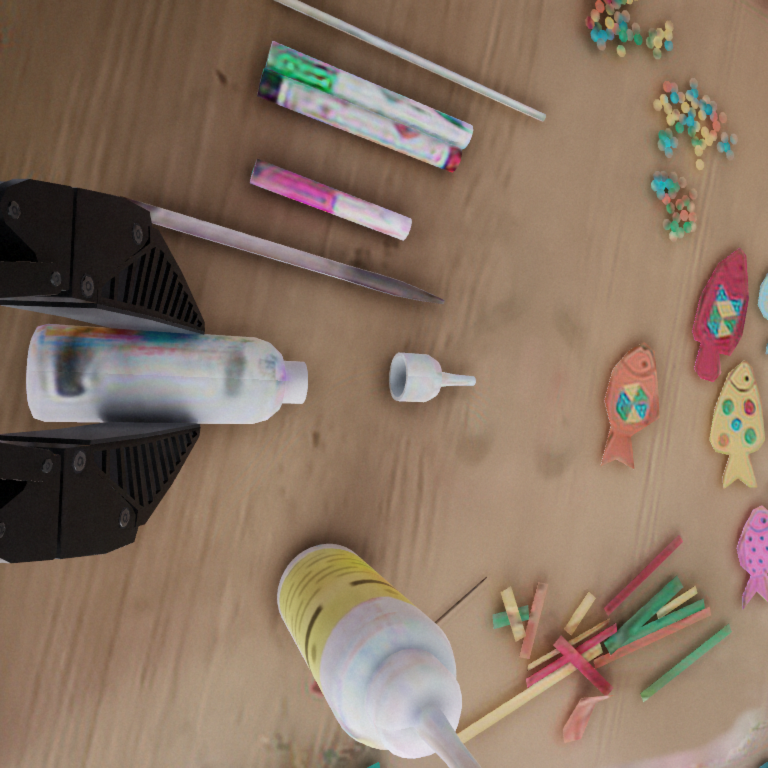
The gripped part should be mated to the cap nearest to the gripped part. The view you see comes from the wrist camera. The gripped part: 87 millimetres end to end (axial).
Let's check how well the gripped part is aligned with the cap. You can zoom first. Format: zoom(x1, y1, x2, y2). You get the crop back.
zoom(130, 240, 460, 570)
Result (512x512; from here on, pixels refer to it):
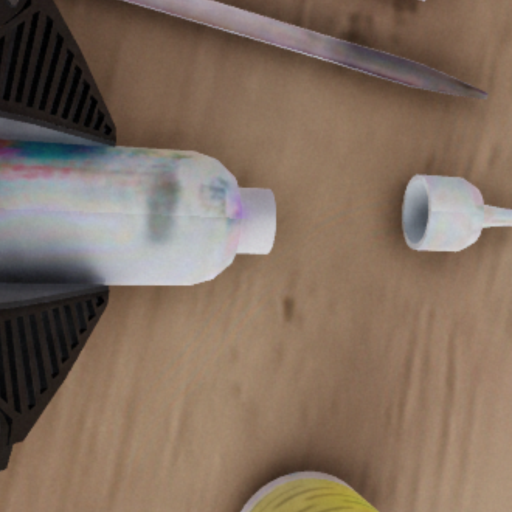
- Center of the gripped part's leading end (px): (267, 221)
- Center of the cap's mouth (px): (416, 212)
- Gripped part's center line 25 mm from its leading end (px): (160, 217)
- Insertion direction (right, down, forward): [0.93, 0.05, 0.36]
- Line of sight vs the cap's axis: 67.4°
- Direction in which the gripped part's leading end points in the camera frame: [0.92, 0.04, 0.38]
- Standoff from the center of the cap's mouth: 41 mm
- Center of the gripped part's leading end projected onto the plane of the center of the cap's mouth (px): (427, 229)
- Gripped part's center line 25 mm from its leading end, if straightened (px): (160, 216)

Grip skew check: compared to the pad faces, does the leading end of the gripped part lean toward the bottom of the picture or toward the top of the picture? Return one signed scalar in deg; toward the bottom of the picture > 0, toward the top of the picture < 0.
-0.3

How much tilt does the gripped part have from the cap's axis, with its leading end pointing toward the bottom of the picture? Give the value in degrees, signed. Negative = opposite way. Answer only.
-0.6

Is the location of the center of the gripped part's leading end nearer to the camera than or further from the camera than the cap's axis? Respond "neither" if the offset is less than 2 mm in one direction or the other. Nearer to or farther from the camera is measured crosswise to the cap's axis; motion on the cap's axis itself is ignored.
Nearer

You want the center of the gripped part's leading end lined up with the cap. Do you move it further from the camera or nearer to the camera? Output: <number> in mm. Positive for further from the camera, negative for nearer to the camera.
8
